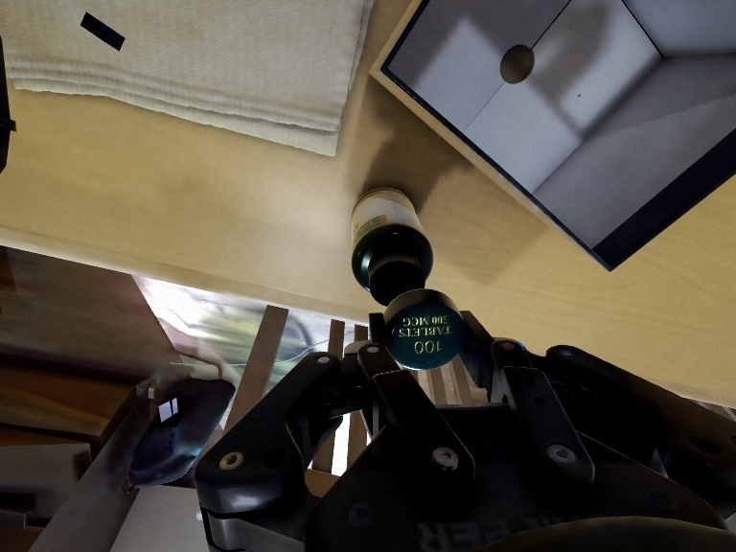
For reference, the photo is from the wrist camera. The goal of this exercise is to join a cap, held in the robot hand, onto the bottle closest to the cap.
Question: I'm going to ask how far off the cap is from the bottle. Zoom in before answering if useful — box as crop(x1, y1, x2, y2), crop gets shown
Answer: crop(350, 260, 480, 390)
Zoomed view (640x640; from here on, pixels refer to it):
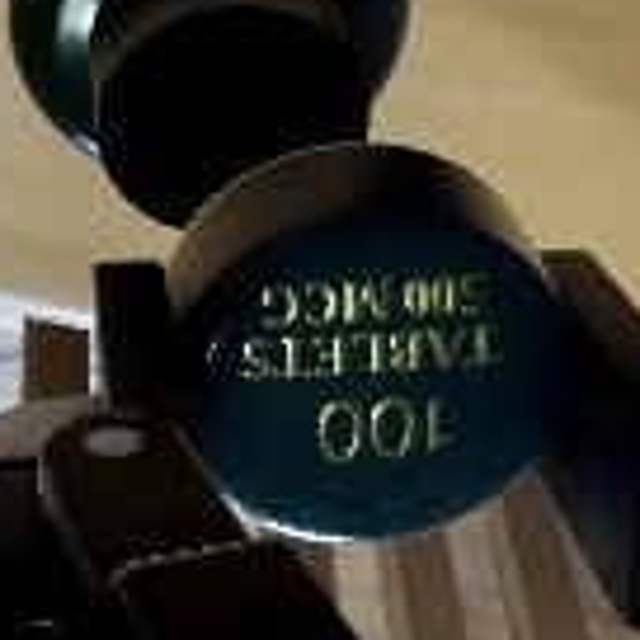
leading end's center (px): (347, 302)
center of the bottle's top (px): (233, 126)
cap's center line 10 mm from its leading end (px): (362, 362)
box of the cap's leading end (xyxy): [159, 139, 538, 449]
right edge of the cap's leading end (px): (536, 262)
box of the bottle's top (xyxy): [96, 5, 371, 235]
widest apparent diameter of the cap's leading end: 381 px
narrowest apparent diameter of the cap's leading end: 307 px
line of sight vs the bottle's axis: 34°
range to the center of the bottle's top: 17.9 cm
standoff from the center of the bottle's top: 20 mm
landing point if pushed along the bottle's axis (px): (315, 188)
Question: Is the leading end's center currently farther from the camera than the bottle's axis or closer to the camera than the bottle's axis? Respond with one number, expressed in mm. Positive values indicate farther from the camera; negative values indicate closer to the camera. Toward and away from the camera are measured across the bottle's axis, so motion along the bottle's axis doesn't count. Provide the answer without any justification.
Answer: 11
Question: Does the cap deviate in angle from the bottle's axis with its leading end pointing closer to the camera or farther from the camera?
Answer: farther
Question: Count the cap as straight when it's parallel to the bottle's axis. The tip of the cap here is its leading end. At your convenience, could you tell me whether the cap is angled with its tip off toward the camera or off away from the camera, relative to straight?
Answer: Away
